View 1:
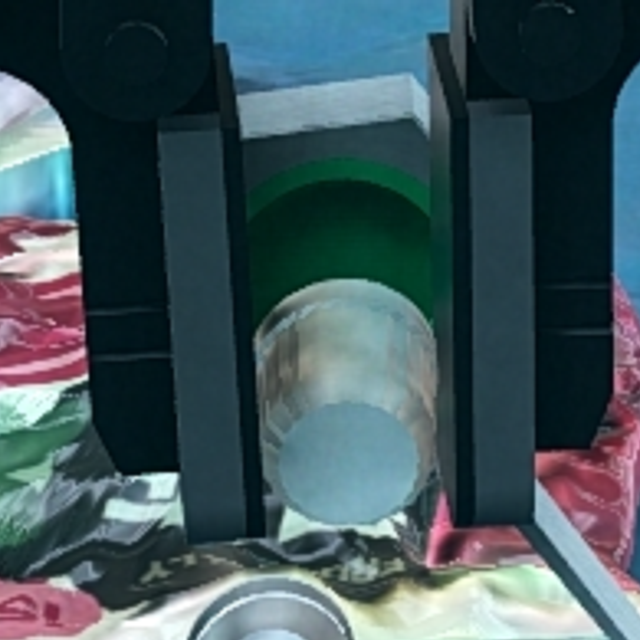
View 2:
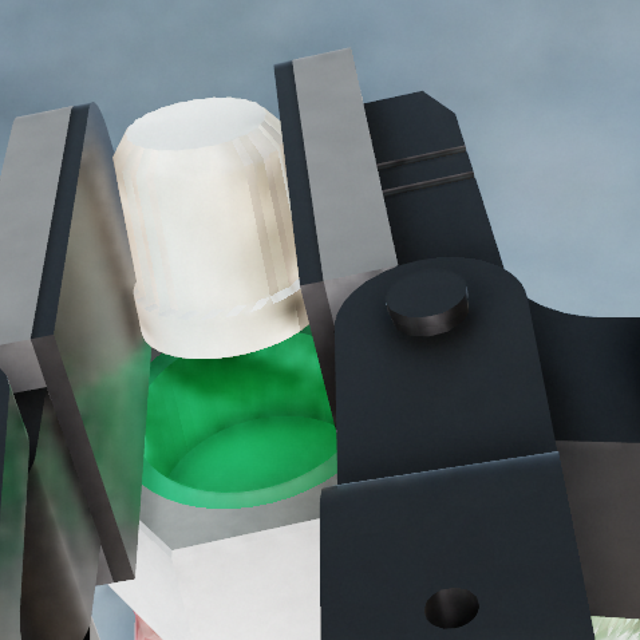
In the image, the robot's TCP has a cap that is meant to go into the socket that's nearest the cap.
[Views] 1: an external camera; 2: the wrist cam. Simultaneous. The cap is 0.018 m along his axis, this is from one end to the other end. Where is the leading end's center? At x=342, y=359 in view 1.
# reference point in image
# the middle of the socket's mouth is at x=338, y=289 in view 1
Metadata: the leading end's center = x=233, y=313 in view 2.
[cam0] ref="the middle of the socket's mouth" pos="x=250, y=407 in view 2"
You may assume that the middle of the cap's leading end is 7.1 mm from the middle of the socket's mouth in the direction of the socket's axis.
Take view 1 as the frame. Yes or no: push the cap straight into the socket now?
No. Swing the cap's rear end 13° to the near side, pivoting on its leading end. Move the cap 4.2 mm to the near side. Then push it straight in.
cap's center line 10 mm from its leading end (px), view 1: x=345, y=417
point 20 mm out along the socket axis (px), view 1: x=339, y=353
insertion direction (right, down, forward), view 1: [-0.06, -0.31, 0.95]
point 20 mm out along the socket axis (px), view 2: x=211, y=222
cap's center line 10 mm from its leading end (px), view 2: x=213, y=207
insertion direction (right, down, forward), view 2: [0.15, 0.83, 0.54]
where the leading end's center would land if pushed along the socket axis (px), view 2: x=246, y=374
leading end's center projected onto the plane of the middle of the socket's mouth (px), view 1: x=342, y=337
